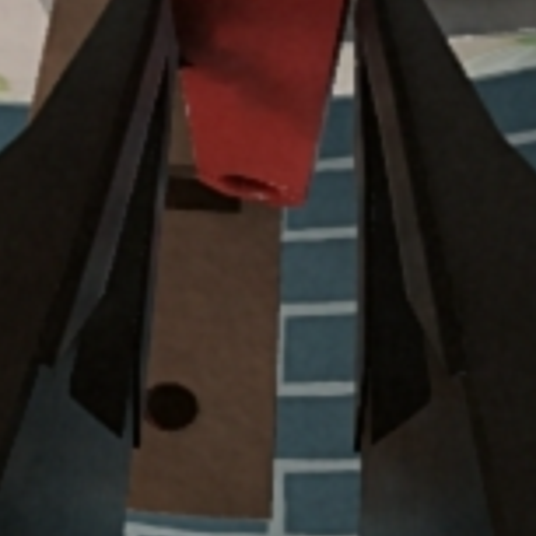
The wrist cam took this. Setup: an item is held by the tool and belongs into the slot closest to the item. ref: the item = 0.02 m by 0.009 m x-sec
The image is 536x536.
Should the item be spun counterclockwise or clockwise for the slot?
Counterclockwise
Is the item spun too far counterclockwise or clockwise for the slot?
Clockwise
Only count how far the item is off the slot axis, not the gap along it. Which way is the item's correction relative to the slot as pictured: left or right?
Left
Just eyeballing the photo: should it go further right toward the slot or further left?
It should go further left.
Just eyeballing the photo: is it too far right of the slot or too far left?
It's too far right.
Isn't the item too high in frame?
No
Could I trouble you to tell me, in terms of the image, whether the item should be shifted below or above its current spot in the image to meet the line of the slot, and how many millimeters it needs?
Above, 1.3 mm
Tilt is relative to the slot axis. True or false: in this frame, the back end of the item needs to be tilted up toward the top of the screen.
False
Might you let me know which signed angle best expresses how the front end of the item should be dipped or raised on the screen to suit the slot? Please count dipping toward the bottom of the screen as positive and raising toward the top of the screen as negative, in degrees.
-2°
